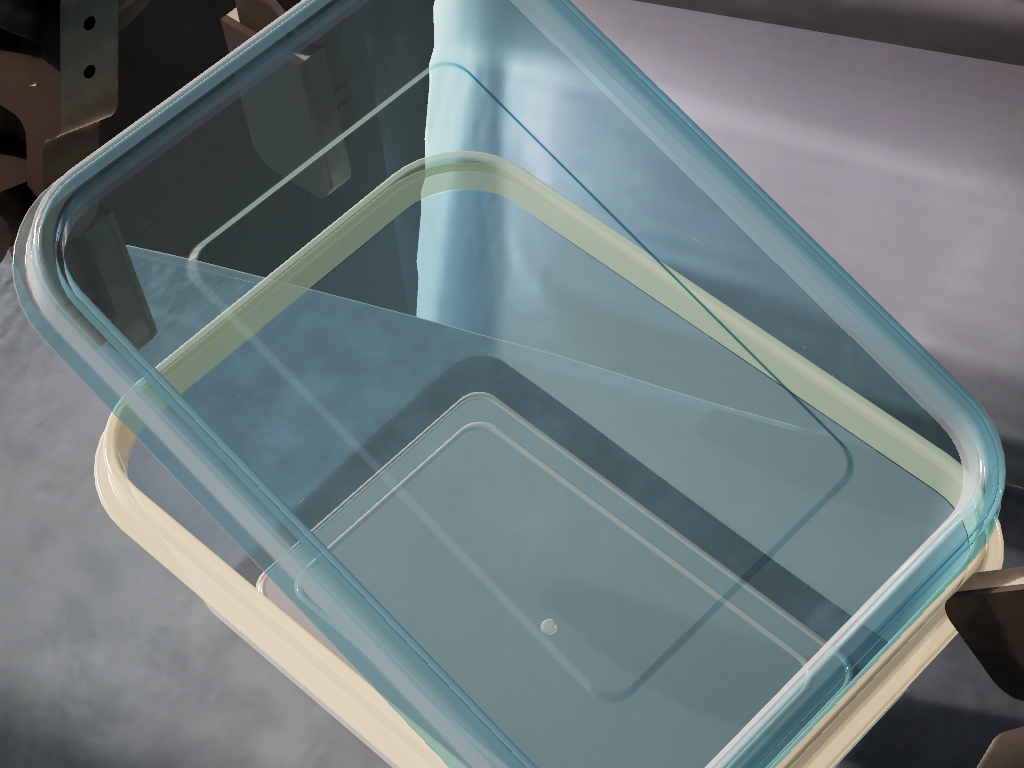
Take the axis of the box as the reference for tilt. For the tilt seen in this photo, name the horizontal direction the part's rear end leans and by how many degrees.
Right, 15°
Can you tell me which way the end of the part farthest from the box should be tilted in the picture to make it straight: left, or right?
Left
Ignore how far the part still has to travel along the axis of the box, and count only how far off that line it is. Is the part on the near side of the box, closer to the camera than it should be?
Yes
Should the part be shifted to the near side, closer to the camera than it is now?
No
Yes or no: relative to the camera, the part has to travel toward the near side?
No
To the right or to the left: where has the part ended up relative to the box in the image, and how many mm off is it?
To the left, 0.7 mm
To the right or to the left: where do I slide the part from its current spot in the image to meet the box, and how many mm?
To the right, 0.7 mm
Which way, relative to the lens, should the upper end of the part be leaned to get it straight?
Away from the lens
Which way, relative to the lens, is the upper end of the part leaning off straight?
Toward the lens
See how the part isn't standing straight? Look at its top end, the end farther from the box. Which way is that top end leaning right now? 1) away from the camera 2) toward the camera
2
